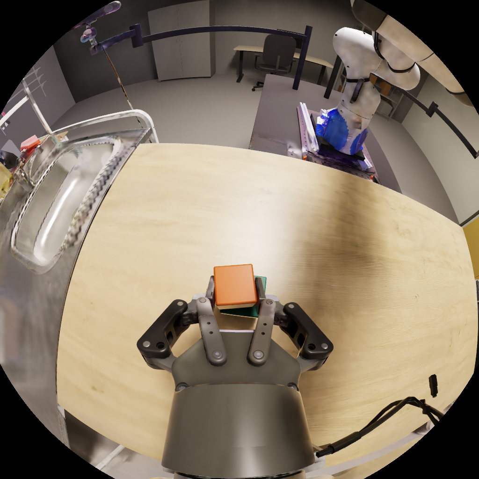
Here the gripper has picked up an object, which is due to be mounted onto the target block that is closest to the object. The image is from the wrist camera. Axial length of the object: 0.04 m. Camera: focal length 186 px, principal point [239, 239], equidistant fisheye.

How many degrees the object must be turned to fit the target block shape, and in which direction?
13° clockwise
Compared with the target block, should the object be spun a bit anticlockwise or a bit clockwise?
clockwise
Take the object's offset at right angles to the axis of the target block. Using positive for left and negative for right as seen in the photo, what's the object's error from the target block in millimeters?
+11.4 mm
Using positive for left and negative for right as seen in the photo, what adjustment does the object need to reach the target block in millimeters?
-11.4 mm
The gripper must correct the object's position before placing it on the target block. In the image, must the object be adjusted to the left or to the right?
To the right
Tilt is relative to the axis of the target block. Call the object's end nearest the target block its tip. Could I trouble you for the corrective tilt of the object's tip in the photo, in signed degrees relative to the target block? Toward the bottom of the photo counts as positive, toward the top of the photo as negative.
-3°
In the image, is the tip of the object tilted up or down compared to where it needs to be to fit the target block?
down
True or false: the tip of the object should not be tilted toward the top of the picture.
False
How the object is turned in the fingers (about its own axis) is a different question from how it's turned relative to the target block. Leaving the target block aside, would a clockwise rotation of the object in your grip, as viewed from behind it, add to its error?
No
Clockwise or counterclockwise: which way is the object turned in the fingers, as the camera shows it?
counterclockwise
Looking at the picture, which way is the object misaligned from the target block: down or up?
Up
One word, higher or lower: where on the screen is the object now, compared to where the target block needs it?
higher
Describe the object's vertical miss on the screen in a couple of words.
Too far up
